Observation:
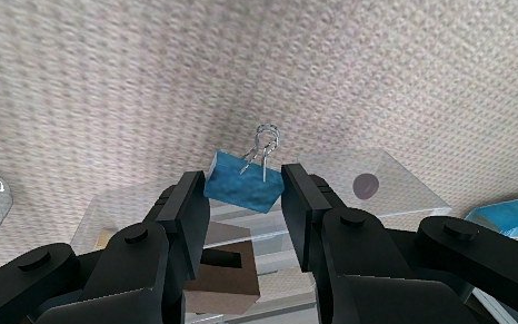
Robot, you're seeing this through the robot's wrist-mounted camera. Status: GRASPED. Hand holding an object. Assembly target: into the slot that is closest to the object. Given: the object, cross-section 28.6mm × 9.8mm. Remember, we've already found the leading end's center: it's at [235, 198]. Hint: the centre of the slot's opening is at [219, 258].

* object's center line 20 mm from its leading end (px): [255, 162]
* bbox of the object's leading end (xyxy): [202, 182, 266, 214]
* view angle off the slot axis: 37 degrees
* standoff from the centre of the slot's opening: 63.5 mm
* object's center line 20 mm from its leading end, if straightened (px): [255, 161]
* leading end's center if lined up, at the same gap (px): [262, 189]
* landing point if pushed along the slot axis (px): [195, 272]

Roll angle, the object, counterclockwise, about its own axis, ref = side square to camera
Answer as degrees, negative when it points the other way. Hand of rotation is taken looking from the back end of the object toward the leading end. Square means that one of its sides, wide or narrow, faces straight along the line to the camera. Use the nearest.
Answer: 20

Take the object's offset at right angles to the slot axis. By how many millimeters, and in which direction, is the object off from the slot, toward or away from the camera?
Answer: 17.5 mm toward the camera

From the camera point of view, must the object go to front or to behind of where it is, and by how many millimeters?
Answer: To behind, 17.5 mm

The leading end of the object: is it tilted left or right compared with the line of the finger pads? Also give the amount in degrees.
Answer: 28 degrees left

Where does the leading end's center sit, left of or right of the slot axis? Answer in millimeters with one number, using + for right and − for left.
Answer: -8.6

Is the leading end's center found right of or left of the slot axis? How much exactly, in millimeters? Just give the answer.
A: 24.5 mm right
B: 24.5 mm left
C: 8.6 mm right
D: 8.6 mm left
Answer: D
